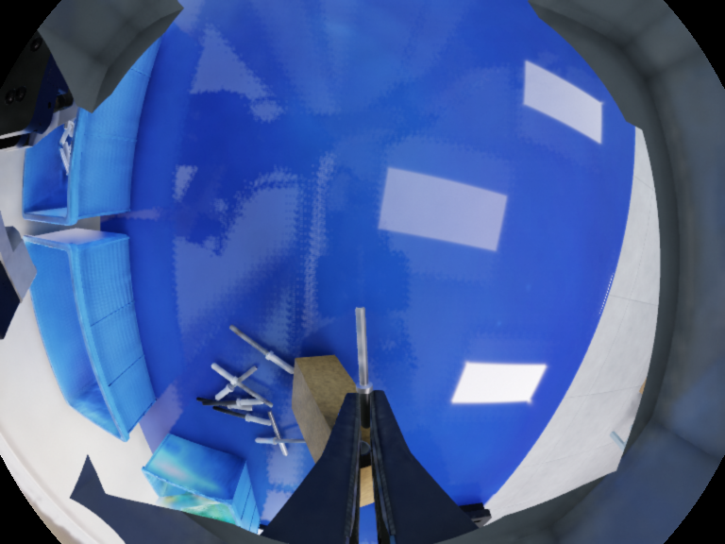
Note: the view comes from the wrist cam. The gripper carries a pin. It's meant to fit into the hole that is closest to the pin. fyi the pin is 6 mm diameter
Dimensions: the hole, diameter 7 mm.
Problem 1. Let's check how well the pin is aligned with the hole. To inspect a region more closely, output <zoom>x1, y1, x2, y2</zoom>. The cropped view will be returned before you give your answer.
<zoom>320, 350, 460, 490</zoom>
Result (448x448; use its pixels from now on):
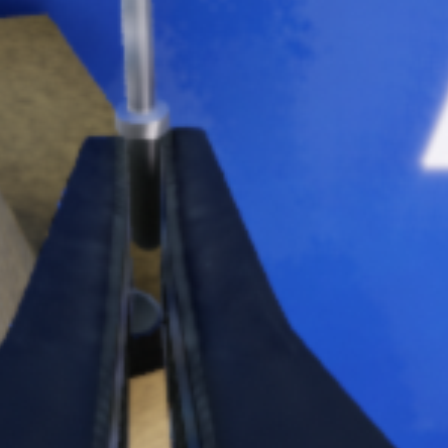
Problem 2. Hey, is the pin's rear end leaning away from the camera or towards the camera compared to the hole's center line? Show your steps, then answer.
If it were straight, the pin would be seen about 45° from end-on
It's seen about 51° from end-on
Its rear end leans 51 - 45 = 6° away from the camera, so its leading end points towards the camera
So: away
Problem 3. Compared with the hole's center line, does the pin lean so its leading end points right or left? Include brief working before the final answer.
Leading end at (149,244)
30 mm back along its center line: (137,24)
If it were straight, that would be at (204,46)
The difference has a component of 71.8 px left
At about 9.62 px/mm, that's 71.8 / 9.62 = 7.5 mm
Its rear end leans asin(7.5 / 30) = 14° that way, so its leading end points right
So: right
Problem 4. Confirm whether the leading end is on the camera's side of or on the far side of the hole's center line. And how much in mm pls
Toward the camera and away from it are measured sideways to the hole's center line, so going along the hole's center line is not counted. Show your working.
Leading end at (149,244), hole at (129,312)
Gap along the axis ≈ 10.1 mm
Pushed straight in, it lands at (134,296)
Its miss has a component of 16.6 px away from the camera
Scale that way ≈ 5.77 px/mm
Offset = 16.6 / 5.77 = 2.9 mm
So: far side, 2.9 mm
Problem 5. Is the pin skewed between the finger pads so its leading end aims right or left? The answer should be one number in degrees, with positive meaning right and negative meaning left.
2
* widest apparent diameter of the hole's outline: 56 px
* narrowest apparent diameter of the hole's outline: 40 px
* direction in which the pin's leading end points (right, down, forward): [0.05, 0.99, 0.12]
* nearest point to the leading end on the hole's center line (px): (145,261)
